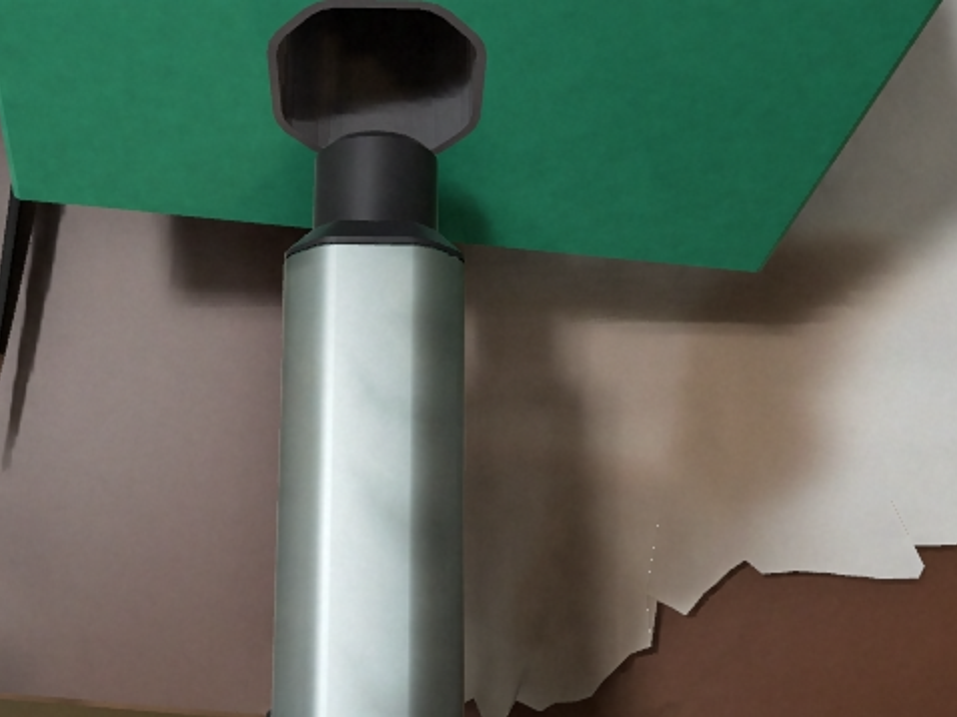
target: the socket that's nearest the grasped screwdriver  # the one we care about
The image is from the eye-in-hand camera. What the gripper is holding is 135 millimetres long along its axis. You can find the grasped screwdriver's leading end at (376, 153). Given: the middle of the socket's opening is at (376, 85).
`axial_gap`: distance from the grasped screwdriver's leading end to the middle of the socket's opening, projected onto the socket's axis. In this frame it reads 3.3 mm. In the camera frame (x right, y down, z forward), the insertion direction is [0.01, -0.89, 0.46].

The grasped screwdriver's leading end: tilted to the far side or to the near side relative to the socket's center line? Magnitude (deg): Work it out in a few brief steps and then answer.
If it were straight, the grasped screwdriver would be seen about 48° from end-on
It's seen about 65° from end-on
Its rear end leans 65 - 48 = 17° to the far side, so its leading end points to the near side
Answer: 17° to the near side
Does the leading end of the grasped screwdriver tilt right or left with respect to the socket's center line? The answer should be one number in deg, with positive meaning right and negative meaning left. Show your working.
Leading end at (376, 153)
50 mm back along its center line: (368, 685)
If it were straight, that would be at (366, 653)
The difference has a component of 2.6 px right
At about 12.11 px/mm, that's 2.6 / 12.11 = 0.2 mm
Its rear end leans asin(0.2 / 50) = 0° that way
Answer: 0
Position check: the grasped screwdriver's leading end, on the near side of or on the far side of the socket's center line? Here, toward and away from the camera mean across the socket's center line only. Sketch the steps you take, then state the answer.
Leading end at (376, 153), socket at (376, 85)
Gap along the axis ≈ 3.3 mm
Pushed straight in, it lands at (377, 127)
Its miss has a component of 41.5 px to the far side
Scale that way ≈ 7.65 px/mm
Offset = 41.5 / 7.65 = 5.4 mm
Answer: Far side
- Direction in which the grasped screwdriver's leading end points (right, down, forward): [0.01, -0.98, 0.18]
